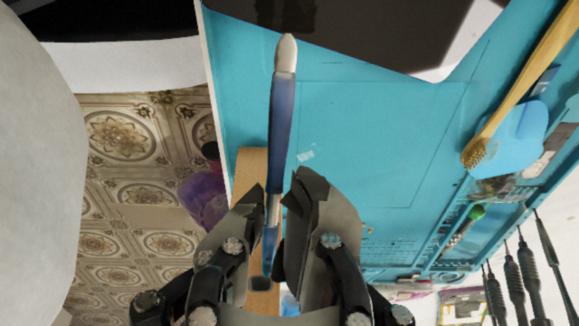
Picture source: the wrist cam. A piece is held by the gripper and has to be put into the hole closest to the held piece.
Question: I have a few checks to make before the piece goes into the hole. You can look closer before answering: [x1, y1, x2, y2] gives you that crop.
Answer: [230, 220, 330, 320]
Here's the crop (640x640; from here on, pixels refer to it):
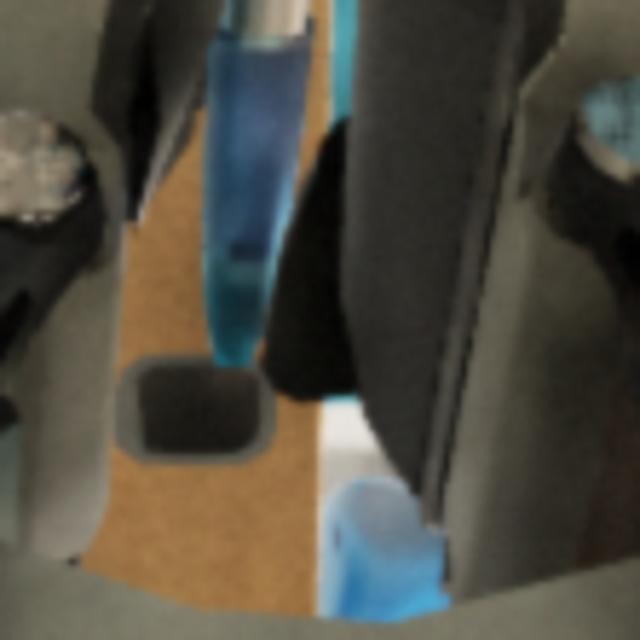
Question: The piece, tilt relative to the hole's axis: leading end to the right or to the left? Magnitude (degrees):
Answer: 4° left
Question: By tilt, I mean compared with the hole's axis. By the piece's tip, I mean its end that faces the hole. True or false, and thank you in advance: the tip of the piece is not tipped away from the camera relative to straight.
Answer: True
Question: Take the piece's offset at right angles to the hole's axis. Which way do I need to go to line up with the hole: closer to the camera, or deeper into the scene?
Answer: Closer to the camera.
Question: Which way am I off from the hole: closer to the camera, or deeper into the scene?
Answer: Deeper into the scene.
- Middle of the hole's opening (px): (195, 408)
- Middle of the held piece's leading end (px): (233, 361)
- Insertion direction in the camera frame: [-0.03, 0.66, 0.75]
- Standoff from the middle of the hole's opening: 7.3 mm
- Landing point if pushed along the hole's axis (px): (234, 393)
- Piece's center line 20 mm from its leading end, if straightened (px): (228, 263)
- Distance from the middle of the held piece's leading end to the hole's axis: 4.0 mm
